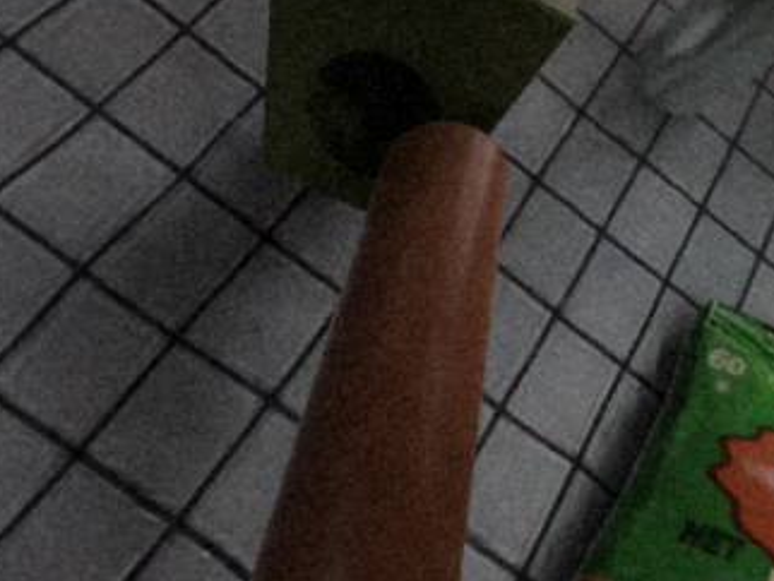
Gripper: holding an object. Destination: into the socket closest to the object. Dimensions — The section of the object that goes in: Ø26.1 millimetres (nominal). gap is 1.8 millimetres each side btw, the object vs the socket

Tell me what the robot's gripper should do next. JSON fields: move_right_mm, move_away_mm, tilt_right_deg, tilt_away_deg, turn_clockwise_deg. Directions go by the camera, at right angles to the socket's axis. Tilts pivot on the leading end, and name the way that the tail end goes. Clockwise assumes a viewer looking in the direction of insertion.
{"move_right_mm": -17.5, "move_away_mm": -0.4, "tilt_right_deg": 0, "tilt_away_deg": 0, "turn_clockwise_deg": 0}
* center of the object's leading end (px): [443, 174]
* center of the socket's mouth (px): [372, 125]
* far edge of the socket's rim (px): [363, 175]
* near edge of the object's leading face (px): [466, 121]
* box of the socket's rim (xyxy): [307, 50, 441, 178]
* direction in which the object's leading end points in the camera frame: [0.24, -0.88, 0.41]
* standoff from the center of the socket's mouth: 7.5 mm
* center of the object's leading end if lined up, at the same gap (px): [364, 148]
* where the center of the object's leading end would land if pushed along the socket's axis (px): [448, 150]
